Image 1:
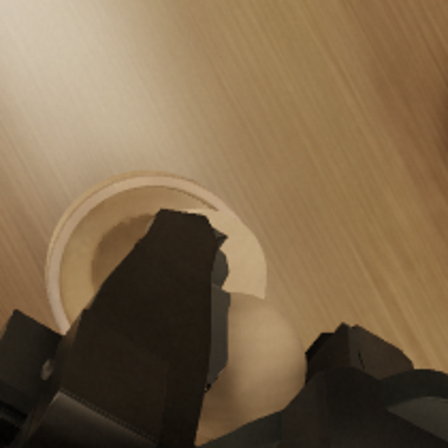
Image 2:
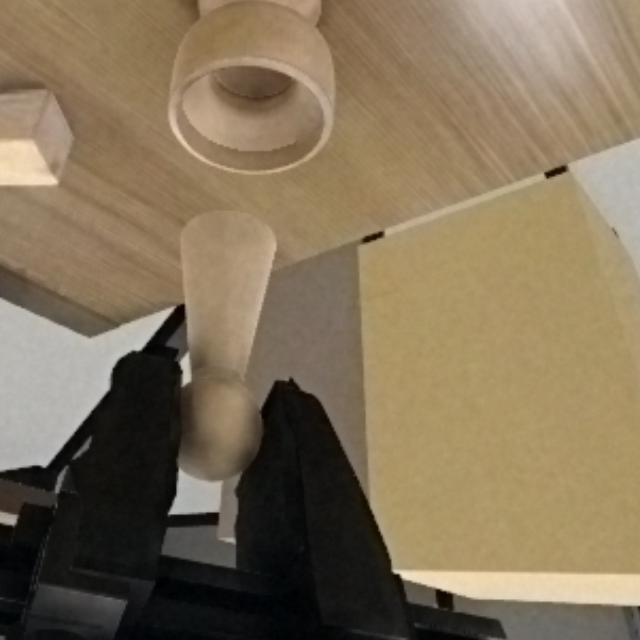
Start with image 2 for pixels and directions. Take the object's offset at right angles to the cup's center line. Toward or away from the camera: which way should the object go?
Toward the camera
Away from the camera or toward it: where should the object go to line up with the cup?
Toward it
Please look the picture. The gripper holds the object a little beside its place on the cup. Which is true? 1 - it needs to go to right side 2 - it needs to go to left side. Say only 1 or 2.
1
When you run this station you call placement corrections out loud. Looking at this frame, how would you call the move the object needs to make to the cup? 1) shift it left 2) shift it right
2
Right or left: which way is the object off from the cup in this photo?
It's off to the left.
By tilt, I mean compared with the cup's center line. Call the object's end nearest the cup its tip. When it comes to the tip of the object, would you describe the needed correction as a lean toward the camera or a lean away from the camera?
Toward
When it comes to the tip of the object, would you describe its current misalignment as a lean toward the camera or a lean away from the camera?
Away
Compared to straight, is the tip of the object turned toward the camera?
No
